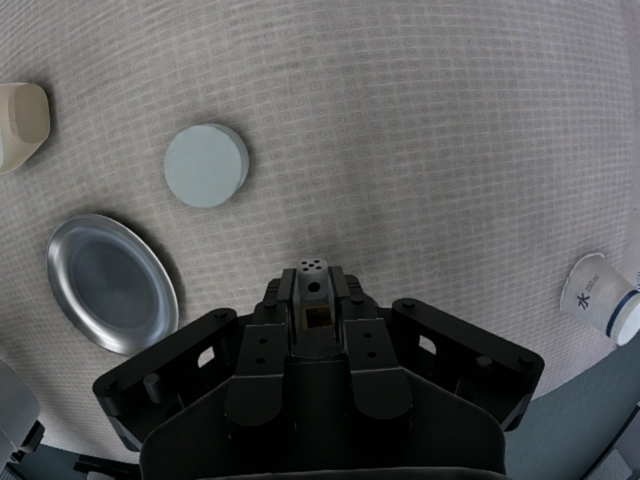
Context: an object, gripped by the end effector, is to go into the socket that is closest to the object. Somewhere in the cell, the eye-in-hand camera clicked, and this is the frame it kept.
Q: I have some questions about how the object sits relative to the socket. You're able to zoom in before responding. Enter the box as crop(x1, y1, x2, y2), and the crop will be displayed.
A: crop(230, 240, 350, 360)
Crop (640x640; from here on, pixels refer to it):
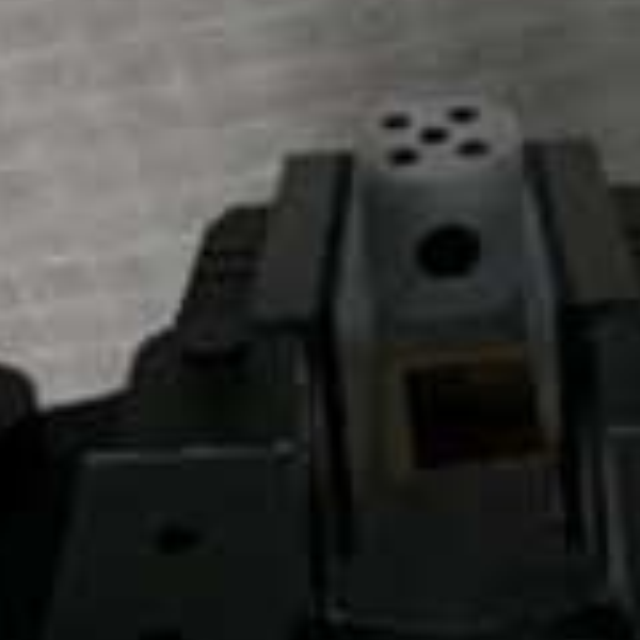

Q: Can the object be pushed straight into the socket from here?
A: No. Swing the object's rear end 5° left and 4° away from the camera, pivoting on its leading end. Turn it 6° clockwise, as seen from its rear end. Shift the object 2.4 mm right and 3.5 mm toward the camera. Then push it straight in.

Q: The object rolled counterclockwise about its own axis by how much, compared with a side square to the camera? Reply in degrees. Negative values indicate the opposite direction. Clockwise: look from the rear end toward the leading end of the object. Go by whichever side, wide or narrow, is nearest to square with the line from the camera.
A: 5
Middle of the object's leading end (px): x=443, y=275
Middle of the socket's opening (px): x=488, y=408
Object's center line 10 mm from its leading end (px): x=437, y=192
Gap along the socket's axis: 14.7 mm
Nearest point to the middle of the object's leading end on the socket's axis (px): x=469, y=290
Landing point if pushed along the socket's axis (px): x=462, y=392
